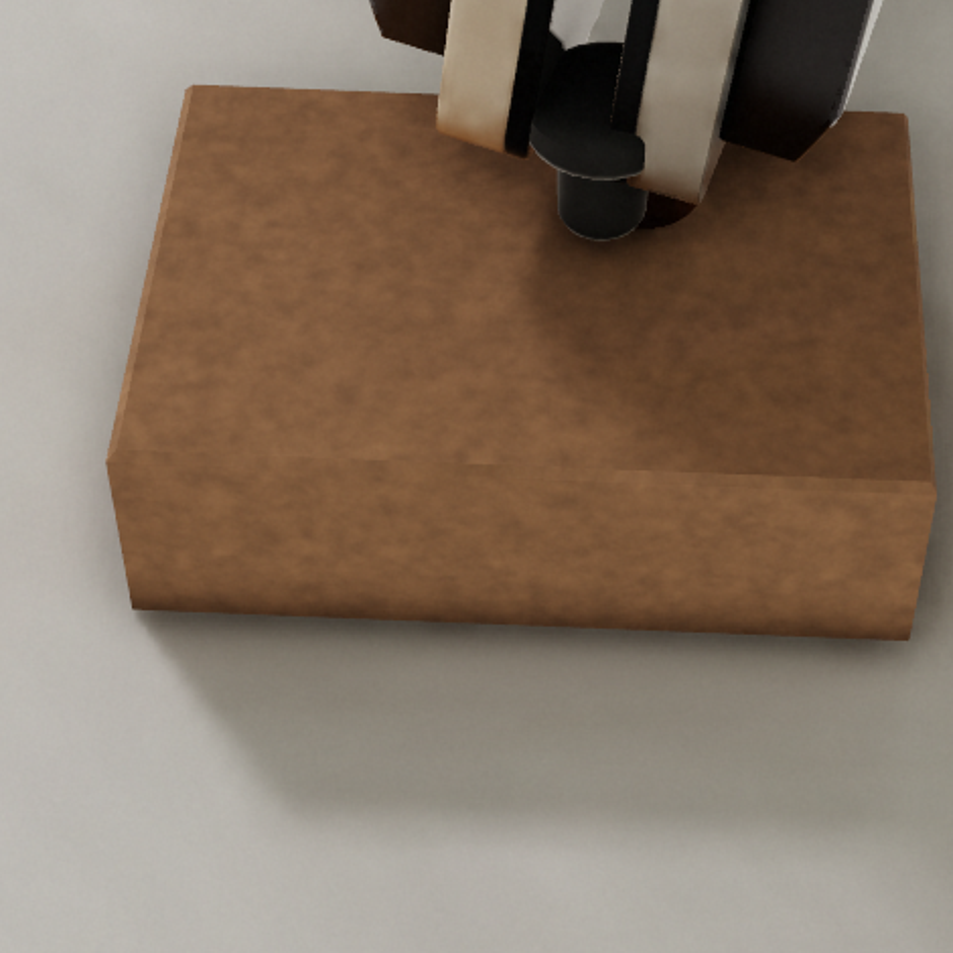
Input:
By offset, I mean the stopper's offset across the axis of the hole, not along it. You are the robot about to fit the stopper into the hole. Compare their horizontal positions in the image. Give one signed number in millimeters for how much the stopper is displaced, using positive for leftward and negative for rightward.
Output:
+2.5 mm
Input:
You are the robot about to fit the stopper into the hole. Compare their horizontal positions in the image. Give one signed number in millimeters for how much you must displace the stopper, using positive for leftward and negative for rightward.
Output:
-2.5 mm
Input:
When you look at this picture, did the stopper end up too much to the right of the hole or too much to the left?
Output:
left
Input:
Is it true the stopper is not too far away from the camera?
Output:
Yes
